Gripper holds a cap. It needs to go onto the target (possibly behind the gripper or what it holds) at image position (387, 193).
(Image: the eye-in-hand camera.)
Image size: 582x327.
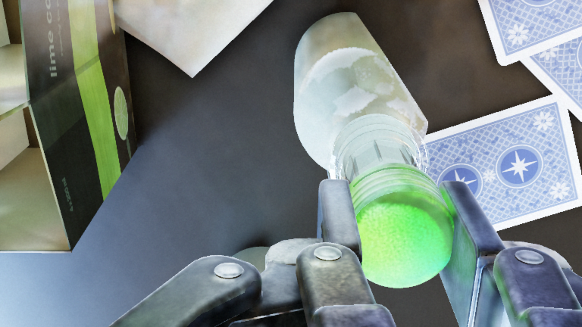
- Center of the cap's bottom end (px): (390, 209)
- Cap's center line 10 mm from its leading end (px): (397, 227)
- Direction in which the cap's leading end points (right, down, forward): [-0.01, -0.36, 0.93]
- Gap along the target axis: 5.5 mm
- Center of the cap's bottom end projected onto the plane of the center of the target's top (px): (388, 200)
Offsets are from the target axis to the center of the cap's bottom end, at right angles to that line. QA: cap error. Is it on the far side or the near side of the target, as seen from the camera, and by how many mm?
Far side, 2.0 mm
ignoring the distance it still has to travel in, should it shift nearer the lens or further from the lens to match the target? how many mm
nearer the lens, 2.0 mm
